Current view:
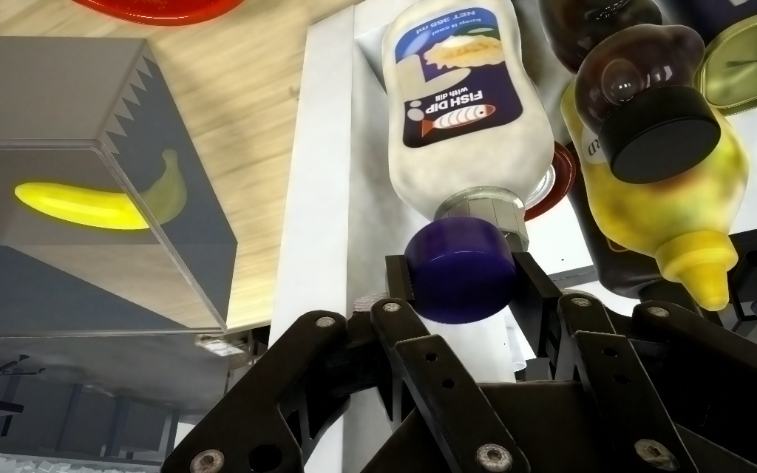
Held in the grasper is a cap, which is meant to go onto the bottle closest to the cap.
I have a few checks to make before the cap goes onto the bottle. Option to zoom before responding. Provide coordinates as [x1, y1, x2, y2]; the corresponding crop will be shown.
[330, 100, 600, 370]
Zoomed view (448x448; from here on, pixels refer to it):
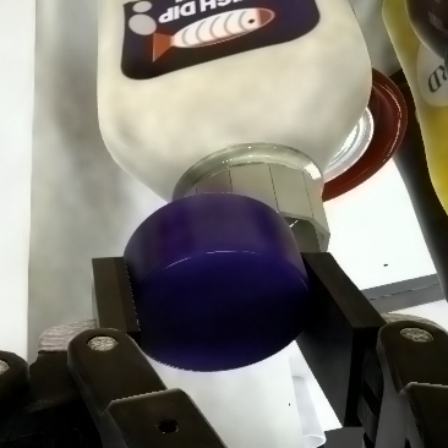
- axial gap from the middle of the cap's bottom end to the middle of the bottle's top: 7.7 mm
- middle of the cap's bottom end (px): x=206, y=259
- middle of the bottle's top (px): x=255, y=252
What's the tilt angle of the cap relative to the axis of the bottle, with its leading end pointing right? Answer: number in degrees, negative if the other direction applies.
-4
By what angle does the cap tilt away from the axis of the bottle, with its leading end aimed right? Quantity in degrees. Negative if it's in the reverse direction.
-4
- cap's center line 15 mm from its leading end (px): x=217, y=308
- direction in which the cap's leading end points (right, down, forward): [-0.03, -0.68, 0.73]
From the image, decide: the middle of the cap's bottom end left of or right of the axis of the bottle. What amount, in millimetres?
left, 11.7 mm
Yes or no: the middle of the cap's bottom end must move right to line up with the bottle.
yes
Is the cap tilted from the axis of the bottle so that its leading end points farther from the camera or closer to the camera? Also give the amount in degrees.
farther, 13 degrees
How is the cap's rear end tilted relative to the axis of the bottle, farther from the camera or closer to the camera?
closer
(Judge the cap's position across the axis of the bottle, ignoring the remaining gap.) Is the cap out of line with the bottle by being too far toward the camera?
Yes
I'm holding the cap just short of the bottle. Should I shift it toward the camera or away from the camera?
I should shift it away from the camera.
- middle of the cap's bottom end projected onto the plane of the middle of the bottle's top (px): x=202, y=231
